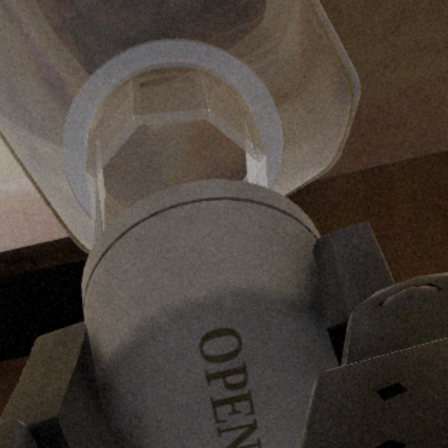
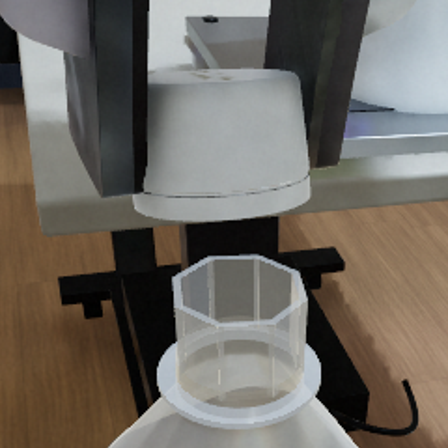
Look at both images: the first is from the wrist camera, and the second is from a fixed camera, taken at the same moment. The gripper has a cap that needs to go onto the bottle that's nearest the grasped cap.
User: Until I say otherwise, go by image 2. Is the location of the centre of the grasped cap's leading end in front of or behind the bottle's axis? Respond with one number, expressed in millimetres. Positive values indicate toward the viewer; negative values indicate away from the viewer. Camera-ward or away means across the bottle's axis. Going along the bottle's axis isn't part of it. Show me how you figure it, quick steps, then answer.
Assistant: Image 2: leading end at [224, 199], bottle at [240, 288]
Image 1: leading end at [203, 281], bottle at [178, 198]
Let g be the gap along the axis, d the offset away from image 2's camera, and s the offset to the right in image 2
s ≈ -2.6 mm
In image 2 it looks 15.8 mm out along the axis: 0.84 g + 0.54 d + 0.01 s = 15.8
In image 1 it looks 10.7 mm out along the axis: 0.36 g + 0.92 d - 0.11 s = 10.7
Solving: g = 15.5 mm, d = 5.3 mm
So: -5.3
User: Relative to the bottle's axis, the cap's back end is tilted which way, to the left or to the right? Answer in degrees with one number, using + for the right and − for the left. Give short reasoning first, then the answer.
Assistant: Leading end at [224, 199]
20 mm back along its center line: [211, 82]
If it were straight, that would be at [221, 88]
The difference has a component of 10.3 px to the left
At about 6.15 px/mm, that's 10.3 / 6.15 = 1.7 mm
Its back end leans asin(1.7 / 20) = 5° that way, so its leading end points to the right
So: -5
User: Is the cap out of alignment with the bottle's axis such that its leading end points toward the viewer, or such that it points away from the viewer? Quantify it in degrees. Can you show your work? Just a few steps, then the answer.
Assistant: If it were straight, the cap would be seen about 63° from end-on
It's seen about 77° from end-on
Its back end leans 77 - 63 = 14° away from the viewer, so its leading end points toward the viewer
So: 14° toward
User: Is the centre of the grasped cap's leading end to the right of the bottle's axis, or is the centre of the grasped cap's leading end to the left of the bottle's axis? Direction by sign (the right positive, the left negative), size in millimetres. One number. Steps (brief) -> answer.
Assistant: Leading end at [224, 199], bottle at [240, 288]
Gap along the axis ≈ 15.5 mm
Pushed straight on, it lands at [225, 273]
Its miss has a component of 13.9 px to the left
Scale that way ≈ 5.37 px/mm
Offset = 13.9 / 5.37 = 2.6 mm
So: -2.6
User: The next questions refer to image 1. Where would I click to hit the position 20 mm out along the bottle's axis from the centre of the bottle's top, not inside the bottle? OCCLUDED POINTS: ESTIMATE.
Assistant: [185, 259]
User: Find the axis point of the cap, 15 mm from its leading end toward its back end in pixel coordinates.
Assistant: [221, 359]
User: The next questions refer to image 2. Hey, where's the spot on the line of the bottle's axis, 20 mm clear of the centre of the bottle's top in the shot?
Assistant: [239, 190]
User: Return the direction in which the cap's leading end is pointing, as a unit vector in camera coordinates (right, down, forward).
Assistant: [0.02, 0.90, 0.43]
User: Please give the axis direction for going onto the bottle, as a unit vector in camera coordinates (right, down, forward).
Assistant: [-0.10, 0.79, 0.61]
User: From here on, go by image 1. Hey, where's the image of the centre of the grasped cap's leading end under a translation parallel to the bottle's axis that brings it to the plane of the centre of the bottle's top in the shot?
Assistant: [196, 233]
